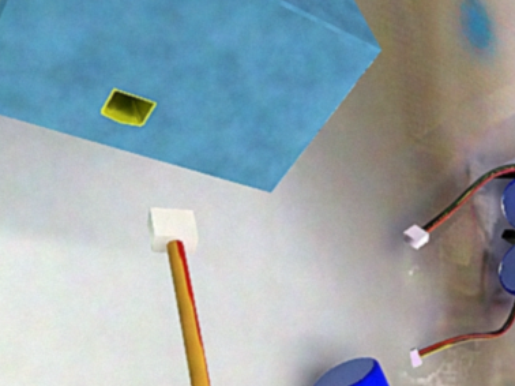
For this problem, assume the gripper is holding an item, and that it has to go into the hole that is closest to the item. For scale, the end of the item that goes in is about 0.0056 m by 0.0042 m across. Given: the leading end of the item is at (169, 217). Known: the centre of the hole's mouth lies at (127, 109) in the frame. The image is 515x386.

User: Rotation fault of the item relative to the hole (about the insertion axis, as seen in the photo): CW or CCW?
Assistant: CCW

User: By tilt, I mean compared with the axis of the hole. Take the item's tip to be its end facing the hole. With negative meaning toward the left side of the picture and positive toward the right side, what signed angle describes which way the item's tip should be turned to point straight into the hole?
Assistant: -5°

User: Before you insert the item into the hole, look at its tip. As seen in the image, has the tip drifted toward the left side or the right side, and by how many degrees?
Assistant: The right side, 5 degrees

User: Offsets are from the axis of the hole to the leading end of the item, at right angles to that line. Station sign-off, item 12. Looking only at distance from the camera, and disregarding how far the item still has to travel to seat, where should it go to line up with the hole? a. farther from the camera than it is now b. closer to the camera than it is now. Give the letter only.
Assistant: a

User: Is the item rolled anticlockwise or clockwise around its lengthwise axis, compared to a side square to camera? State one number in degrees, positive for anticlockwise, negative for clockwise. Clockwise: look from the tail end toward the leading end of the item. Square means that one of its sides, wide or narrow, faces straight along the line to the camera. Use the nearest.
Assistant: -17

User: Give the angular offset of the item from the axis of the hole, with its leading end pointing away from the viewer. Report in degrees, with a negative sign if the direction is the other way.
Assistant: +8

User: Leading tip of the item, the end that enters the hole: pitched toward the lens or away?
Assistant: Away

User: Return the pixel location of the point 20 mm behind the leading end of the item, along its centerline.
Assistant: (194, 326)

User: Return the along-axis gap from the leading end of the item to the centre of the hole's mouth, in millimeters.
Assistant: 28 mm

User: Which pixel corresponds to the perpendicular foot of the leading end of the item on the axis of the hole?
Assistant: (177, 247)
